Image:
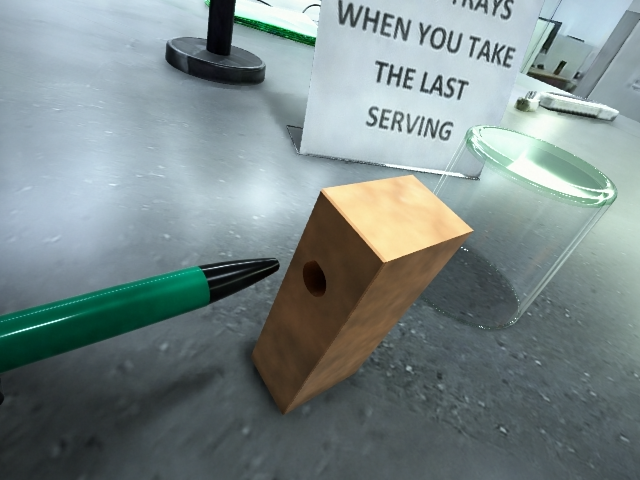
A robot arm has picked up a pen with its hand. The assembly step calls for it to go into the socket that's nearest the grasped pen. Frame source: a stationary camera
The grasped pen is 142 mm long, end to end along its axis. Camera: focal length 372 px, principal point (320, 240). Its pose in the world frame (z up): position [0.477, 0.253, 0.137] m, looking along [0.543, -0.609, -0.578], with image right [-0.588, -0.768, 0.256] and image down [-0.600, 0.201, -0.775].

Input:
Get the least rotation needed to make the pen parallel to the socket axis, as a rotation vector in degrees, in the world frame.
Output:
[-2, 0, -2]
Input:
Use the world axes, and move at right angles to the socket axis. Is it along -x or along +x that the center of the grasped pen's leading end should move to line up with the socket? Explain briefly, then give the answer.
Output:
Move toward the bottom of the picture ≈ 7.0 mm, along [-0.78, 0.00, -0.63]
Move to the far side ≈ -1.6 mm, along [0.63, 0.00, -0.78]
x: 7.0 × -0.78 + -1.6 × 0.63 = -6.5 mm
Final answer: -x
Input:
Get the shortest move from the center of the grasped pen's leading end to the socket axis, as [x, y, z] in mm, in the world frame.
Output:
[-6.5, 0.0, -3.1]
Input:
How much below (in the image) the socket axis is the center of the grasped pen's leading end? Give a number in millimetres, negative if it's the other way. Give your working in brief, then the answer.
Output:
Leading end at (276, 263), socket at (314, 278)
Gap along the axis ≈ 9.6 mm
Pushed straight in, it lands at (303, 256)
Its miss has a component of 24.3 px toward the top of the picture
Scale that way ≈ 3.46 px/mm
Offset = 24.3 / 3.46 = 7.0 mm
Final answer: -7.0
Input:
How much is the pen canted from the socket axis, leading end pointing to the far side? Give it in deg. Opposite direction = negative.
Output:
+3
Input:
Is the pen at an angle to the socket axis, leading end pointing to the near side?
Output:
no
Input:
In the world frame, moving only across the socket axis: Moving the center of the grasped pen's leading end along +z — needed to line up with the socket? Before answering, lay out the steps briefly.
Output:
Move toward the bottom of the picture ≈ 7.0 mm, along [-0.78, 0.00, -0.63]
Move to the far side ≈ -1.6 mm, along [0.63, 0.00, -0.78]
z: 7.0 × -0.63 + -1.6 × -0.78 = -3.2 mm
Final answer: no
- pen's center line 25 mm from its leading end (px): (188, 289)
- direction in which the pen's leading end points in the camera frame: [0.74, -0.20, 0.64]
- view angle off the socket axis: 55 degrees
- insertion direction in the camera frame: [0.77, -0.20, 0.61]
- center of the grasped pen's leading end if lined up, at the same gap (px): (286, 287)
